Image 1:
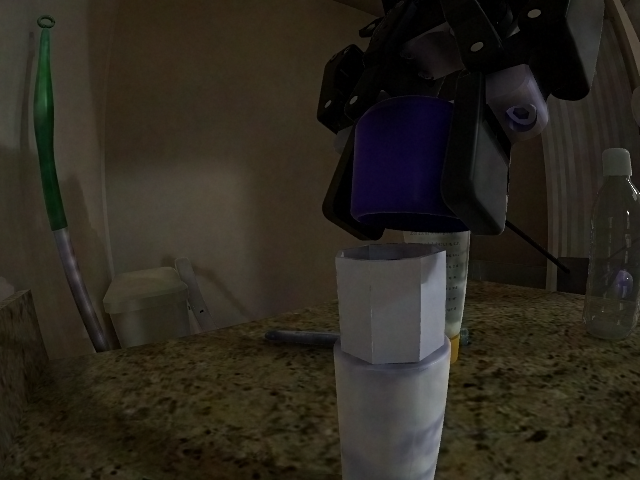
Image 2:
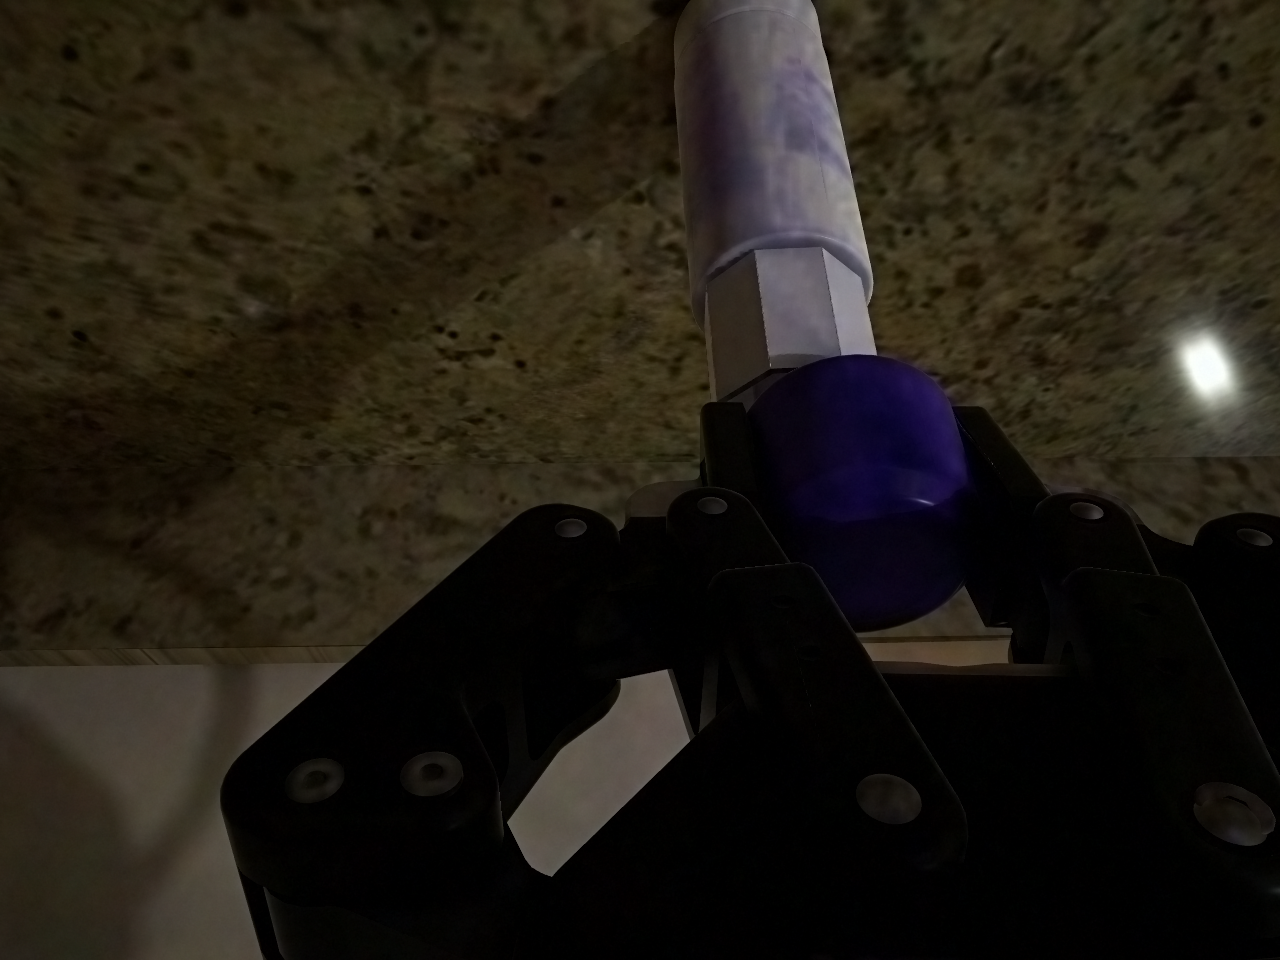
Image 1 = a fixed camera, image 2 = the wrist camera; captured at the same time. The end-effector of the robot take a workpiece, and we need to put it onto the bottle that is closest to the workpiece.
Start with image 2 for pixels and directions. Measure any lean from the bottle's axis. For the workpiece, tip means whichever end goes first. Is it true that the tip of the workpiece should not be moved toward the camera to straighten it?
No

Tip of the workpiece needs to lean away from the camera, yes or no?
No

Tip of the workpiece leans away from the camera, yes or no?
Yes

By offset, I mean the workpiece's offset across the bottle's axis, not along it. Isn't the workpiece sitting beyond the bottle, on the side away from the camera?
No

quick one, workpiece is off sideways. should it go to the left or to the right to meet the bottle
to the left
